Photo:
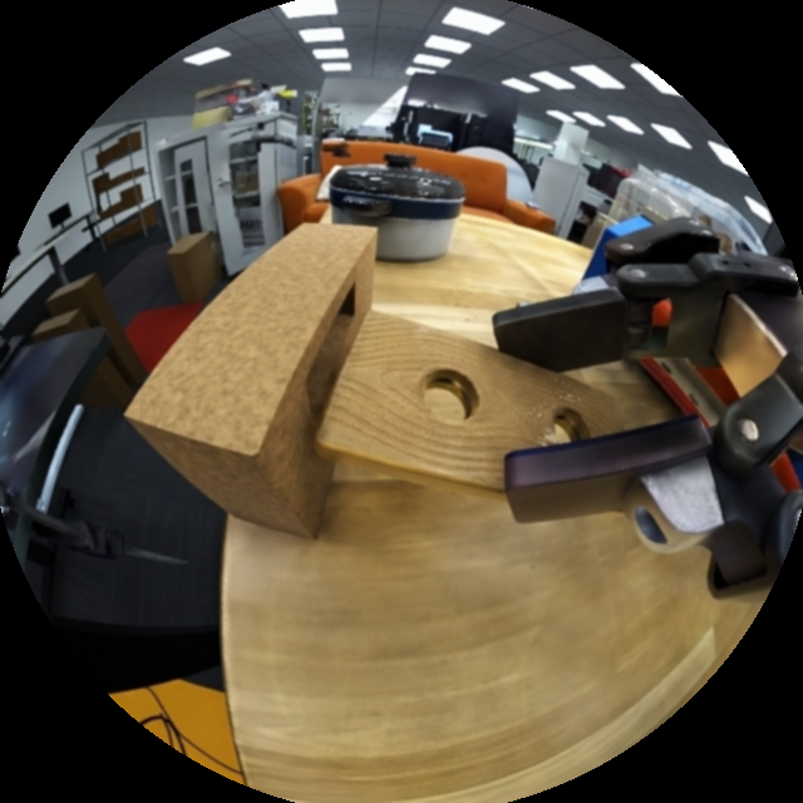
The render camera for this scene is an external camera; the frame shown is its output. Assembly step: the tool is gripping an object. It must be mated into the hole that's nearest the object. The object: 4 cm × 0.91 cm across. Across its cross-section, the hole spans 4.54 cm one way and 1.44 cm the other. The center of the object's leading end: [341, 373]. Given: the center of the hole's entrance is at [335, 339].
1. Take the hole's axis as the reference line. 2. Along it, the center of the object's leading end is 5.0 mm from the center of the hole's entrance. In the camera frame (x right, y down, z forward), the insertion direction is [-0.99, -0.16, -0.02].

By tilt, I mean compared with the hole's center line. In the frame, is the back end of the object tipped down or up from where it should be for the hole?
down
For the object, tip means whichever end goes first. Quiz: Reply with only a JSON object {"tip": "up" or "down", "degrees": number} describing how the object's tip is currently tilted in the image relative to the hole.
{"tip": "up", "degrees": 7}
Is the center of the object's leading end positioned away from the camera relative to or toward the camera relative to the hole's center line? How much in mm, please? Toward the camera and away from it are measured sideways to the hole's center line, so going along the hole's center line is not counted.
toward, 10 mm
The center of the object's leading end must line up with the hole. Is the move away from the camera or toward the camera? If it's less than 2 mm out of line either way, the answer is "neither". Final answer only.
away
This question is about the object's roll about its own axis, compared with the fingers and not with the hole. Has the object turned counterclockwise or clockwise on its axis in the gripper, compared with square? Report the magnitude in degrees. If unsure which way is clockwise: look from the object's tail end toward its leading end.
counterclockwise, 9°
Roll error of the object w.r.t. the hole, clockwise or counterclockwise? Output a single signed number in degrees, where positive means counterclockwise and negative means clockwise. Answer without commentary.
9
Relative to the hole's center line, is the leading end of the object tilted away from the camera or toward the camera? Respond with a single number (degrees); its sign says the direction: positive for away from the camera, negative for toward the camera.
-1
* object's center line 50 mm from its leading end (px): [528, 427]
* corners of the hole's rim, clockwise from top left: [355, 279], [354, 315], [313, 421], [304, 381]
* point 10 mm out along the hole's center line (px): [371, 344]
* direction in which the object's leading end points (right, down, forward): [-0.96, -0.27, -0.05]
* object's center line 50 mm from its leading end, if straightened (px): [535, 407]
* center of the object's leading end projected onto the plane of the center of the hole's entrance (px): [321, 370]
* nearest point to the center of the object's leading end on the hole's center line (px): [353, 342]
